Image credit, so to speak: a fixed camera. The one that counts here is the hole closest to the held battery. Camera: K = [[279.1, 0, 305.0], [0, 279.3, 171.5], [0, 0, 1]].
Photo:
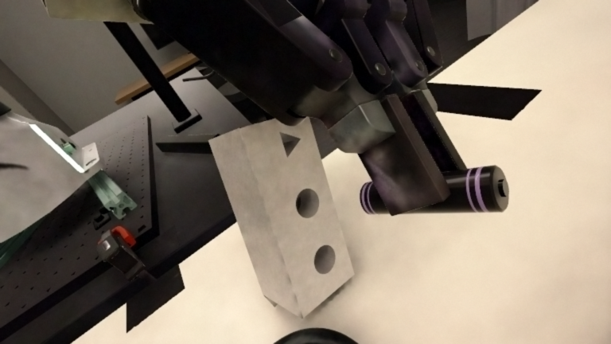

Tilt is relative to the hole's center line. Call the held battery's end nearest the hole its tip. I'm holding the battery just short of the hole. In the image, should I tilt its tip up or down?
Up
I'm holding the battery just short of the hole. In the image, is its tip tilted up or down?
Down
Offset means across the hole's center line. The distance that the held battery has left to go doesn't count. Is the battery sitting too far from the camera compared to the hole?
Yes
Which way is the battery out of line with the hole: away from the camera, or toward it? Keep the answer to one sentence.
It is out of line away from the camera.
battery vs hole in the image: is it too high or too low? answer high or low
high
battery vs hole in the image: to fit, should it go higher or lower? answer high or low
low
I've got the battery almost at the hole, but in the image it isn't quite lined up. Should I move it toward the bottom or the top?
bottom
